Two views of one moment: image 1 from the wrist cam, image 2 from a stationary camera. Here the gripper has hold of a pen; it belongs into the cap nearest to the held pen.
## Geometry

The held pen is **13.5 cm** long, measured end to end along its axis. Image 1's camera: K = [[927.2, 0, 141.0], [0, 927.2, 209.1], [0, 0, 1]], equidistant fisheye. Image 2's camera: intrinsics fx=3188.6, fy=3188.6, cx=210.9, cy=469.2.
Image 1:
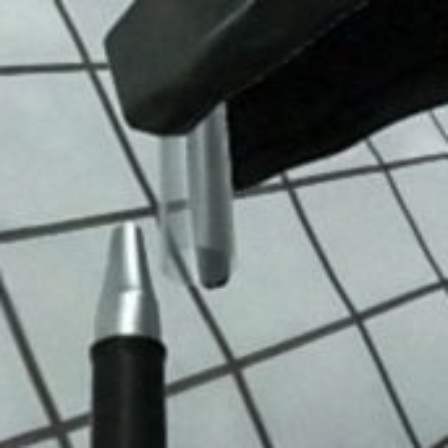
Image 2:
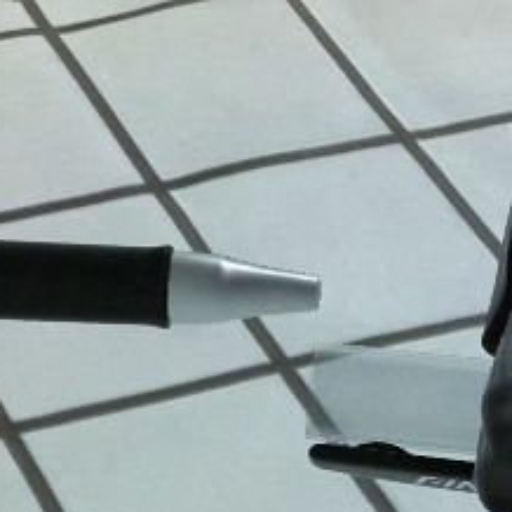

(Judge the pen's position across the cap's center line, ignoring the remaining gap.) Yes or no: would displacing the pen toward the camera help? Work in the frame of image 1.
No

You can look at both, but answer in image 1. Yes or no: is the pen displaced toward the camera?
Yes

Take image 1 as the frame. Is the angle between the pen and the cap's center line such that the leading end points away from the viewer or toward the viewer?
toward
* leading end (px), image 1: x=127, y=229
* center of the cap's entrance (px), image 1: x=199, y=267
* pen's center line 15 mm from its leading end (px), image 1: x=128, y=346
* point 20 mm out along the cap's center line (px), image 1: x=206, y=413
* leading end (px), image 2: x=320, y=293
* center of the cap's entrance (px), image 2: x=310, y=390
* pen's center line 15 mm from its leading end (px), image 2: x=174, y=287
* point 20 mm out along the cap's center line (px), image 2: x=112, y=371
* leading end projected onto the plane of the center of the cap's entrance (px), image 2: x=324, y=293
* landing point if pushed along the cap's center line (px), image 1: x=127, y=226
